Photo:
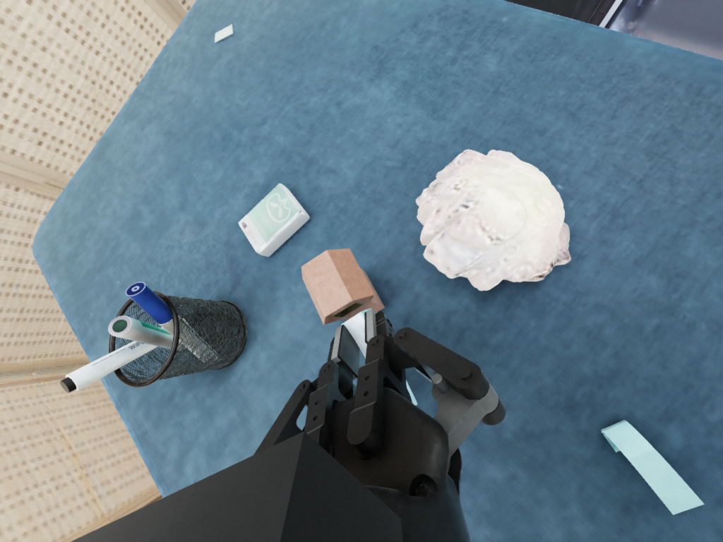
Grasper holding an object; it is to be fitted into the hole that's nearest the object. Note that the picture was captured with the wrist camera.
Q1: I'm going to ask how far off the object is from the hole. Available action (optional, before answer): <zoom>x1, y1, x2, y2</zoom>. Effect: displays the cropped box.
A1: <zoom>300, 250, 400, 350</zoom>
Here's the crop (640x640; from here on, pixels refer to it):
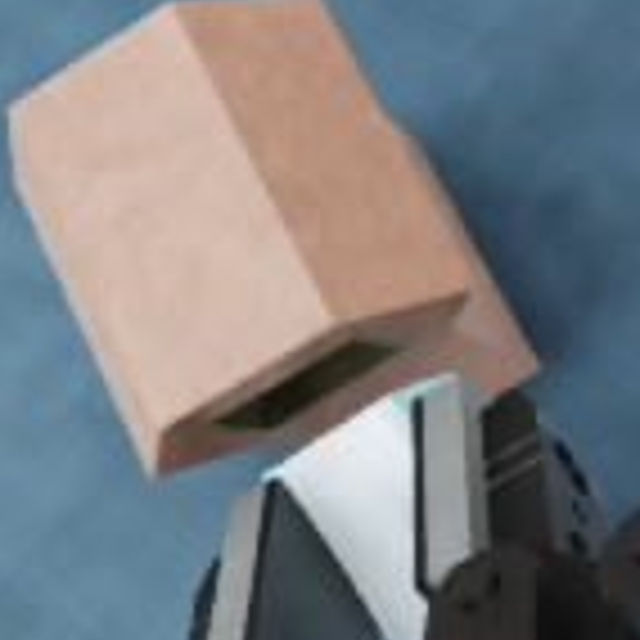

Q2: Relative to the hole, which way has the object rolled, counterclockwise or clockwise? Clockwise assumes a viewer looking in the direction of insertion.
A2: counterclockwise

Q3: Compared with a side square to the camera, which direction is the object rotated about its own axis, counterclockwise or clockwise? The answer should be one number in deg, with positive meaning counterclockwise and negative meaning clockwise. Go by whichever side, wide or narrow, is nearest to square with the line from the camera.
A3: 30

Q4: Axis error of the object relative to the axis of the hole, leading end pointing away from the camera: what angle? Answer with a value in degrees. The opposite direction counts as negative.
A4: -1

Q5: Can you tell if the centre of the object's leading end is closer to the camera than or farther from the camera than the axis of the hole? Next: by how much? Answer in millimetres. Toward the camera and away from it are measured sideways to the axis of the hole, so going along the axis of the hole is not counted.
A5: Can't tell exactly from this view: somewhere between 9.0 mm closer and 3.0 mm farther. I'd look again from closer, or from another side.
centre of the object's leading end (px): [362, 415]
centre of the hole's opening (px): [310, 386]
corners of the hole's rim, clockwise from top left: [207, 425], [352, 339], [405, 349], [272, 428]
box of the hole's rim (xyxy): [207, 339, 405, 428]
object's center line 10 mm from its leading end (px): [398, 489]
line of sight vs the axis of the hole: 78°
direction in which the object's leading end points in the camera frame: [-0.44, -0.85, 0.29]
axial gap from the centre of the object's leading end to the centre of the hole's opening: 6.5 mm
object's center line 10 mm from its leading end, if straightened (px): [399, 489]
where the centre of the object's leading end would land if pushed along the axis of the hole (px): [338, 368]
